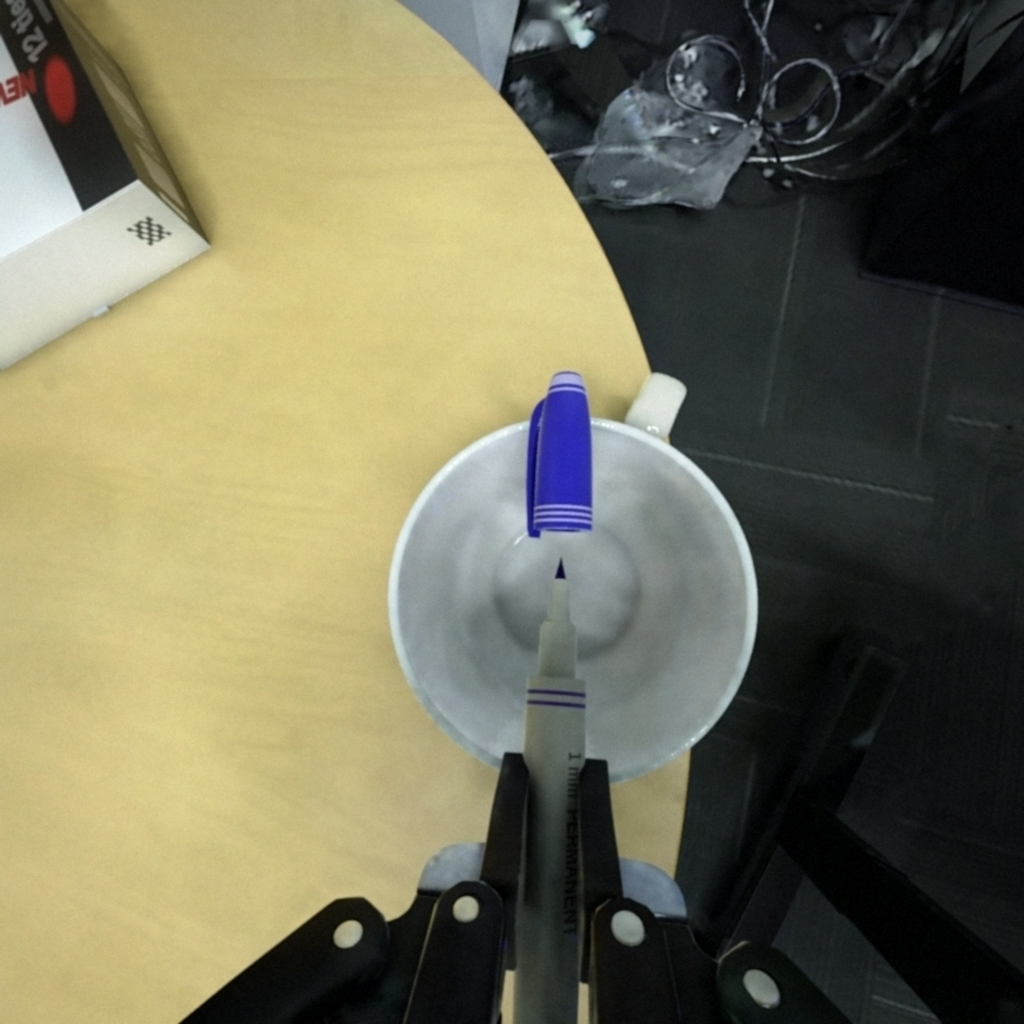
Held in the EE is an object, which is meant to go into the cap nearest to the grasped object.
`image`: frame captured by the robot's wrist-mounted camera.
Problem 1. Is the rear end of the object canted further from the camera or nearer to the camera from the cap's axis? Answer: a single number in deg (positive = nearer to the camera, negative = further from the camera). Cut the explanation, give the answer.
16
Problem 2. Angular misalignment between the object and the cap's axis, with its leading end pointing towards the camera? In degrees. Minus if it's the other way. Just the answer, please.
-16
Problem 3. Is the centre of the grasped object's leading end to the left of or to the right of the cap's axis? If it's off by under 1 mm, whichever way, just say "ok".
ok
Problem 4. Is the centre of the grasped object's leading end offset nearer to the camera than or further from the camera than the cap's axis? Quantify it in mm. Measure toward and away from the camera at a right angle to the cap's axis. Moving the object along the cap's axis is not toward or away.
Can't tell exactly from this view: somewhere between 16.0 mm nearer and 0.0 mm. I'd look again from closer, or from another side.
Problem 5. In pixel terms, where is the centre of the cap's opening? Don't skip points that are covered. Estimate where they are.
x=562, y=530
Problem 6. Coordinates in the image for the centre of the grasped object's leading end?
x=561, y=555
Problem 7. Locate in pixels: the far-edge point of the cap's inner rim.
x=562, y=531
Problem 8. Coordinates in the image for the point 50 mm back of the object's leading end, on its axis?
x=554, y=740
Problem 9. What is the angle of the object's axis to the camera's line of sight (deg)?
72°
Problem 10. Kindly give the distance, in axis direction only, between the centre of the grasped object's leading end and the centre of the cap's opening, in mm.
7.9 mm
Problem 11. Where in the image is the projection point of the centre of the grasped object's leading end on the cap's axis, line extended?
x=562, y=555
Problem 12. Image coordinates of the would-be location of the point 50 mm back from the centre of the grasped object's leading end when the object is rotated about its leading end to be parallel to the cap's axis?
x=556, y=731
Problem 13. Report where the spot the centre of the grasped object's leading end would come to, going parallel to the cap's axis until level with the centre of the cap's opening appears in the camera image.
x=561, y=528
